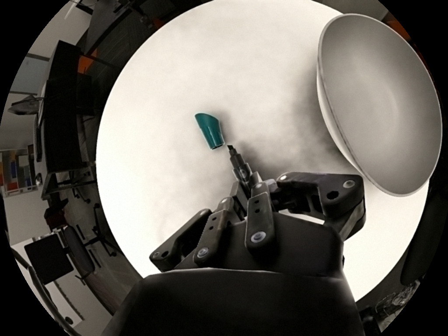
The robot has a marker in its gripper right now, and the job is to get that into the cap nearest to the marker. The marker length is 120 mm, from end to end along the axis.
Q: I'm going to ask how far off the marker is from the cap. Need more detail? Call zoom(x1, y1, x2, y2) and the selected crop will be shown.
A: zoom(180, 110, 280, 210)
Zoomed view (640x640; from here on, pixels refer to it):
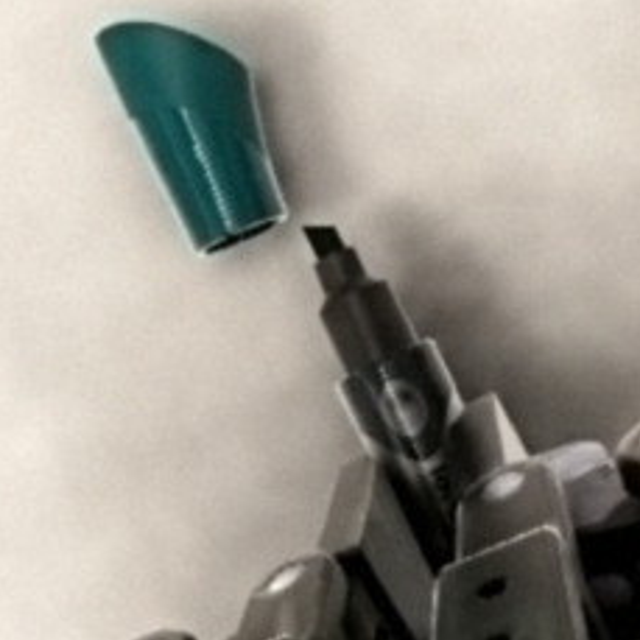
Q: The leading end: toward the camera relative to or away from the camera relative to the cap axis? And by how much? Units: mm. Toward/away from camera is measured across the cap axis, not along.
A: Unclear from this view: somewhere between 18.0 mm toward and 2.0 mm toward. I'd look again from closer, or from another side.
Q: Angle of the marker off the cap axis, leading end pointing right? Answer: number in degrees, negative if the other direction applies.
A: -2
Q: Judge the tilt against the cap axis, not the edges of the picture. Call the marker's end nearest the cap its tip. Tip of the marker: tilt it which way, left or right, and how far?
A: 2° to the right
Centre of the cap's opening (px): (242, 235)
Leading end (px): (311, 224)
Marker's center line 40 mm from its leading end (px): (423, 457)
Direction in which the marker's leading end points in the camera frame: [-0.42, -0.90, 0.08]
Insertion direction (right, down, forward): [-0.40, -0.92, -0.02]
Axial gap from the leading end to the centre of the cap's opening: 3.3 mm
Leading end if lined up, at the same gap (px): (250, 254)
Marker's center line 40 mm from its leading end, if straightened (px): (412, 458)
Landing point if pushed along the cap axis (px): (303, 205)
